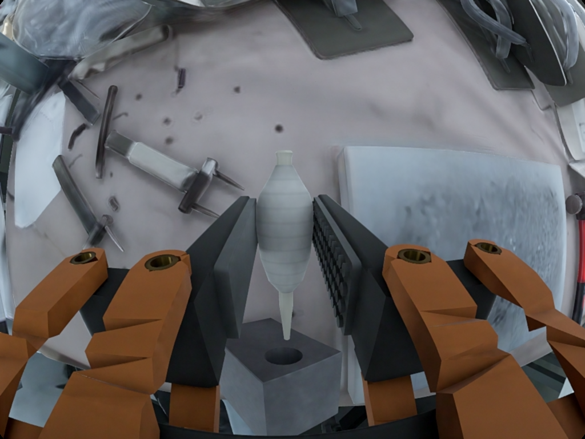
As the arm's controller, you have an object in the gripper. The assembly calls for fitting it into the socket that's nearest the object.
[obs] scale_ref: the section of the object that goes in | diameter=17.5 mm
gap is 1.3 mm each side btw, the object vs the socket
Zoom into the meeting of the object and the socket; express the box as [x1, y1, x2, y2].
[220, 170, 440, 390]
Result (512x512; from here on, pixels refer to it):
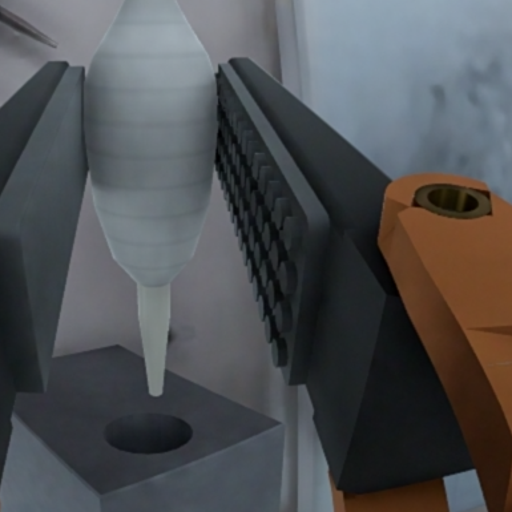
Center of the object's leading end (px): (155, 392)
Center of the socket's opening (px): (147, 432)
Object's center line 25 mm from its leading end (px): (154, 293)
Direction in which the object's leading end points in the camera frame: [0.01, 0.99, 0.17]
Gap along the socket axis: 1.03 cm
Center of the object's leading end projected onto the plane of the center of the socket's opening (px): (156, 432)

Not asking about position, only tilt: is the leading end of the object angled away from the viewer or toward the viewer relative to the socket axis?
Away

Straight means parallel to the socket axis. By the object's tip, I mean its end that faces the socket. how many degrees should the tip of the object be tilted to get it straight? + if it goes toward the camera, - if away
+12°
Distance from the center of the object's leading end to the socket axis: 0.19 cm
